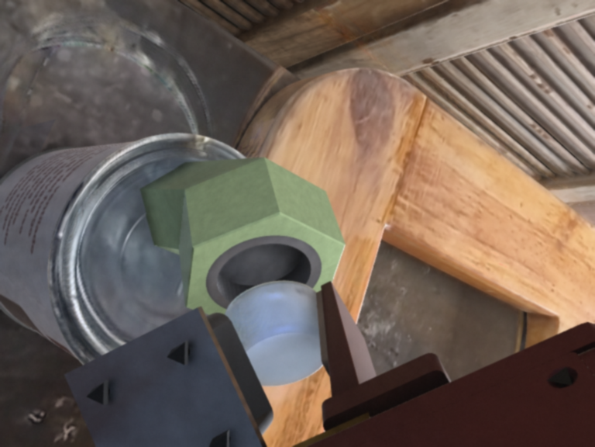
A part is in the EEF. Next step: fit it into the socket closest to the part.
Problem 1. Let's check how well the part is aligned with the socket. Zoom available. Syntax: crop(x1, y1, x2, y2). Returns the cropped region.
crop(160, 200, 380, 420)
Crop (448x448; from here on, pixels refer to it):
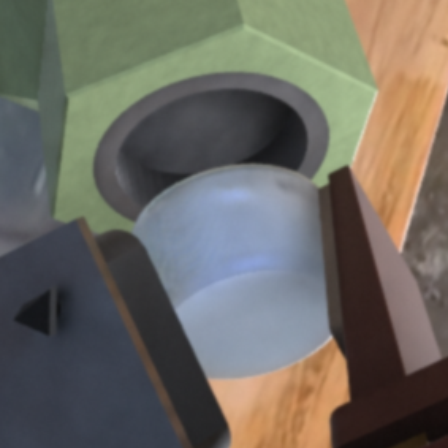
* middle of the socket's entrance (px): [213, 156]
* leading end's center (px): [230, 231]
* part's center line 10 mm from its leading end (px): [242, 284]
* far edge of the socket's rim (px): [226, 214]
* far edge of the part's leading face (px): [243, 288]
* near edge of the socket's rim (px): [198, 92]
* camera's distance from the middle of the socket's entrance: 21.4 cm
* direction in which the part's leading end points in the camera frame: [-0.21, -0.68, 0.70]
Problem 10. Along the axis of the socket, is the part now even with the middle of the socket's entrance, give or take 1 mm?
no
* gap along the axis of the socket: 19.9 mm
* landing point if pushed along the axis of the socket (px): [208, 136]
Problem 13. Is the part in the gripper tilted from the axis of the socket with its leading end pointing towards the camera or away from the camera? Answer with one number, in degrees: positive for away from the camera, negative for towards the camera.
1
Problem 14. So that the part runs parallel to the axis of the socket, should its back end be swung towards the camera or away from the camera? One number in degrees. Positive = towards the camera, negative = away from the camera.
-1
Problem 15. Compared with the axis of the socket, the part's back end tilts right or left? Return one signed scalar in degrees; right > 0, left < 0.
0
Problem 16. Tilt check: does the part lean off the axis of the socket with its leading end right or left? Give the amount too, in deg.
0°
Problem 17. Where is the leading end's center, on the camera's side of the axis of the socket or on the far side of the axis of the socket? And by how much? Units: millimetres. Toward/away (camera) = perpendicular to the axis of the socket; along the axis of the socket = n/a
5.4 mm to the camera's side
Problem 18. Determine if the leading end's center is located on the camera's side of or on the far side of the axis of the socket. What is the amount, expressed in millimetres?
5.4 mm to the camera's side
